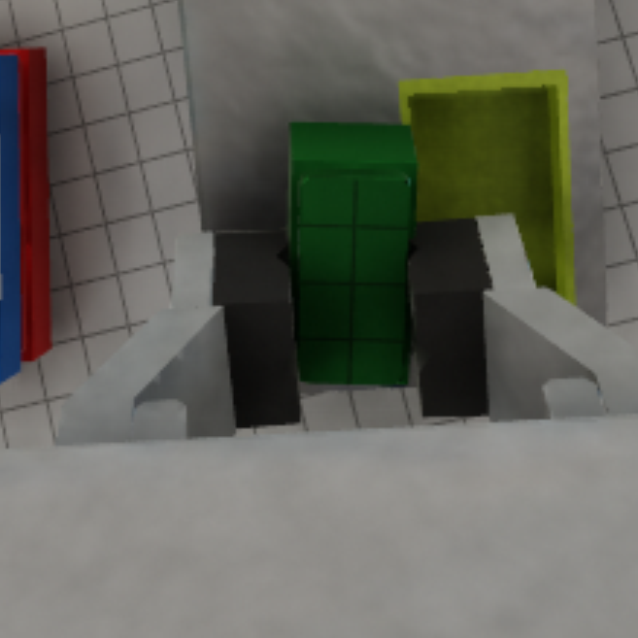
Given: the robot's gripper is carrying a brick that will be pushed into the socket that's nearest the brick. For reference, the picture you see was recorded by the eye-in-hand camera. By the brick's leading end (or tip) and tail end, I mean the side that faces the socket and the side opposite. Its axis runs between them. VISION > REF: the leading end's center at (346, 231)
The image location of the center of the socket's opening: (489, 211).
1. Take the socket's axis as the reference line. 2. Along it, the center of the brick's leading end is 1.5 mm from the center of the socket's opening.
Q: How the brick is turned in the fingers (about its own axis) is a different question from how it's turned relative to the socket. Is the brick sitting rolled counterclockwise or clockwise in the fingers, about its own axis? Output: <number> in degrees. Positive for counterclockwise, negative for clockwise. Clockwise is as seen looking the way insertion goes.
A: -6
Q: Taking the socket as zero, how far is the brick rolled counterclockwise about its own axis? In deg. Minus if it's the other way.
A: -6
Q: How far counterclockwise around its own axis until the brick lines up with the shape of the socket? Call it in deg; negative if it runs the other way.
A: 6
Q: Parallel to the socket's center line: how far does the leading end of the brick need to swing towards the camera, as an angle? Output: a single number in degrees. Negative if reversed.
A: 0
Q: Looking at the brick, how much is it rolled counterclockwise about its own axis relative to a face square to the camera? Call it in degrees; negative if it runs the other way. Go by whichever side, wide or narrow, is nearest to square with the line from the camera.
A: -7
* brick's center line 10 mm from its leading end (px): (351, 276)
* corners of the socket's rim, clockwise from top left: (408, 95), (557, 84), (567, 323), (424, 331)
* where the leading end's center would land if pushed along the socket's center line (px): (345, 225)
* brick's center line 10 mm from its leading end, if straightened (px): (351, 276)
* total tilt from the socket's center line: 0°
